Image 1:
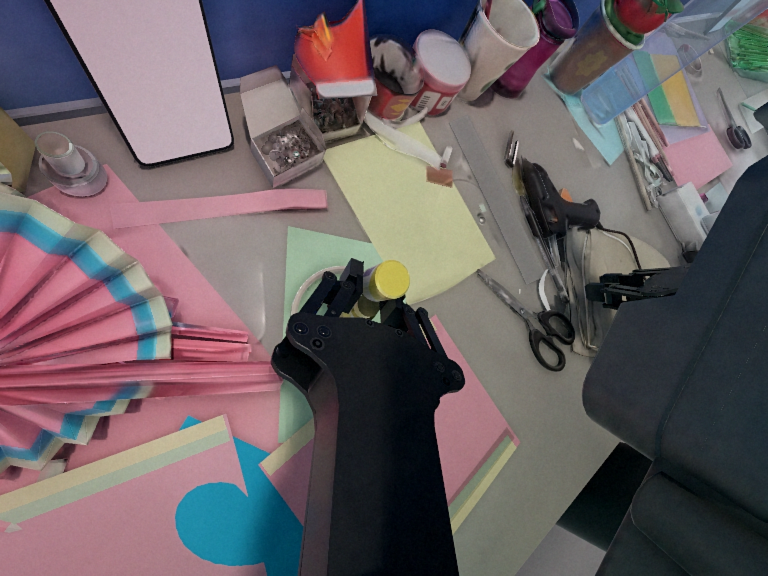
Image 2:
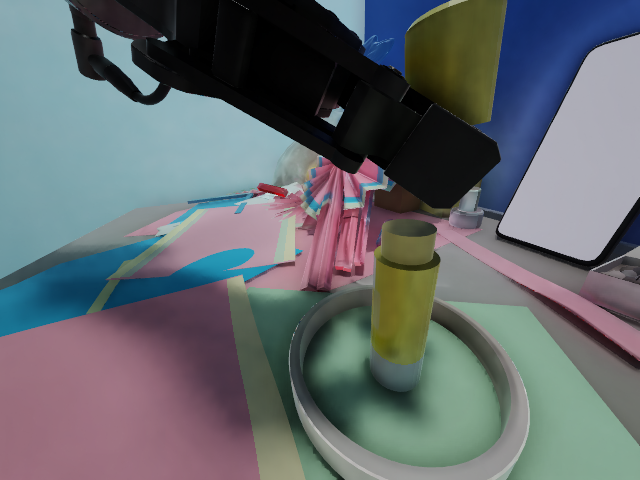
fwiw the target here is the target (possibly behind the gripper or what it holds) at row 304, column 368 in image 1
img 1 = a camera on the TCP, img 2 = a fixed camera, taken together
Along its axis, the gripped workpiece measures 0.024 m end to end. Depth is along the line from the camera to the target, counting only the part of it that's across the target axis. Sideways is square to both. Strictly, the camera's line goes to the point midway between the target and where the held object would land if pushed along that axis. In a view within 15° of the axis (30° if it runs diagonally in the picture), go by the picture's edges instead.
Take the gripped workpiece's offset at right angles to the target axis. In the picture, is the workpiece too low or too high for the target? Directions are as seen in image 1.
It's too high in the picture.
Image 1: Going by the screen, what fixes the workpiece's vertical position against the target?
Bring it lower
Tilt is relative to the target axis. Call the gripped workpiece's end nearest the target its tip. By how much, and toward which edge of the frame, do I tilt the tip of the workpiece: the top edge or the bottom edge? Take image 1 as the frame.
6° toward the bottom edge
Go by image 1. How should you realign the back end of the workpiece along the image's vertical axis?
Tilt it up
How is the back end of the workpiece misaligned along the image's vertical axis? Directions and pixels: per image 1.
Tilted down
